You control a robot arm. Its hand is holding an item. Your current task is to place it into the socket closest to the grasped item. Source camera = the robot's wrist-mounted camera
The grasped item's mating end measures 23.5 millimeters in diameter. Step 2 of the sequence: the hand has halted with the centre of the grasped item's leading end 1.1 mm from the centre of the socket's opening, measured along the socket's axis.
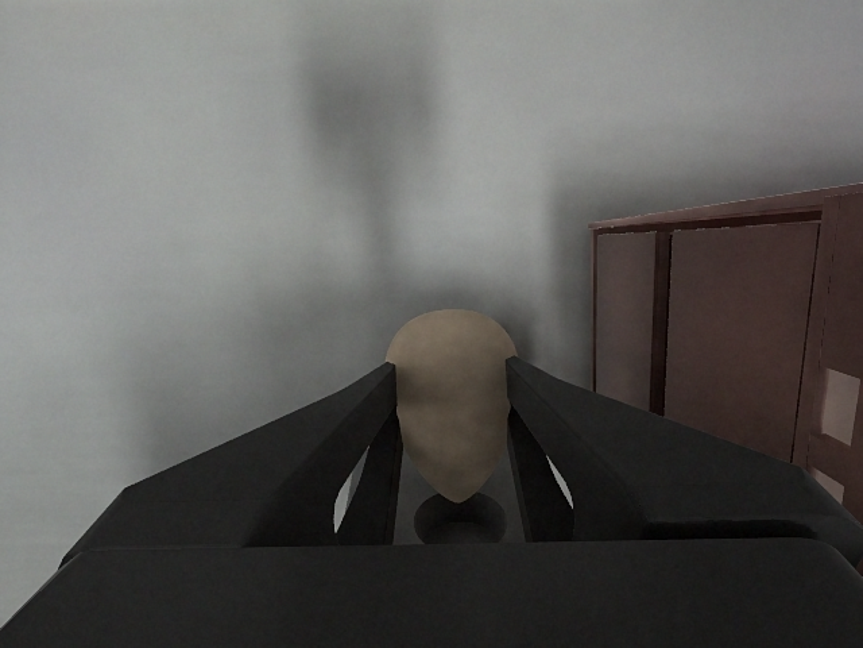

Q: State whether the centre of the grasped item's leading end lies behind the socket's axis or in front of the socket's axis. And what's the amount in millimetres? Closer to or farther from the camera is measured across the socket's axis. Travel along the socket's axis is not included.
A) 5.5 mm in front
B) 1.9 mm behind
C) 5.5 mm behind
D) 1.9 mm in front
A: C
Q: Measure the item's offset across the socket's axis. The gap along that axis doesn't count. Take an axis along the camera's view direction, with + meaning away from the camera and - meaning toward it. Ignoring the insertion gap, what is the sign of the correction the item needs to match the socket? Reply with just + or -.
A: -
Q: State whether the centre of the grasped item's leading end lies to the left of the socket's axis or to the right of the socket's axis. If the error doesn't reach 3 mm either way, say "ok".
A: ok
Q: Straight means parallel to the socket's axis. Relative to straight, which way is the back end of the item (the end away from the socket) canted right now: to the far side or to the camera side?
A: Far side
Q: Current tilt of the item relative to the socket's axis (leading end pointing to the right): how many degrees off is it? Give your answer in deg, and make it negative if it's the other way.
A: 0
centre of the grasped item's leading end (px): (458, 502)
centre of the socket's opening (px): (459, 518)
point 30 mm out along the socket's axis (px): (455, 420)
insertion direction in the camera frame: [0.05, 0.98, 0.20]
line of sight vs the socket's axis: 51°
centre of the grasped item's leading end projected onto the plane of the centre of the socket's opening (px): (458, 505)
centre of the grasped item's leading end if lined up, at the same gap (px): (459, 515)
